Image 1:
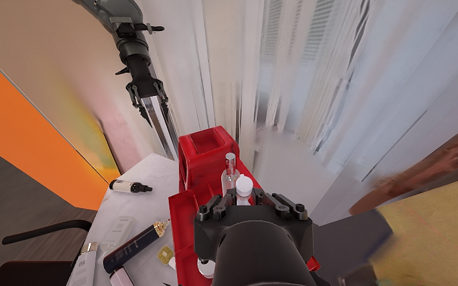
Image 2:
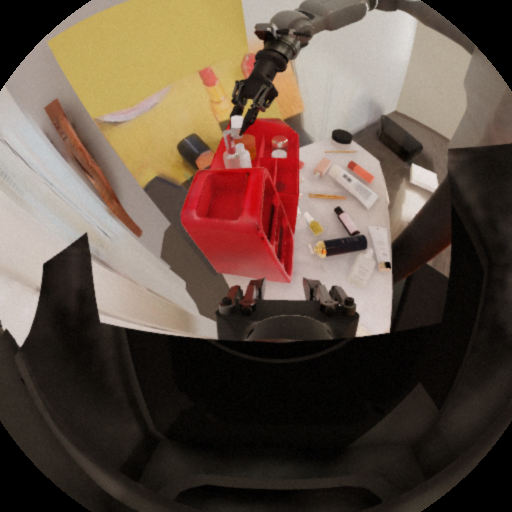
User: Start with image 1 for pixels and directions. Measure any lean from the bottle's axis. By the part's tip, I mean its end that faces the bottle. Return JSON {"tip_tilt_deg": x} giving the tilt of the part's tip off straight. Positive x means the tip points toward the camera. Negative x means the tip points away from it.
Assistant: {"tip_tilt_deg": -15}
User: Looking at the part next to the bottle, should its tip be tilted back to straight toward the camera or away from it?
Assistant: Its tip should be tilted back toward the camera.
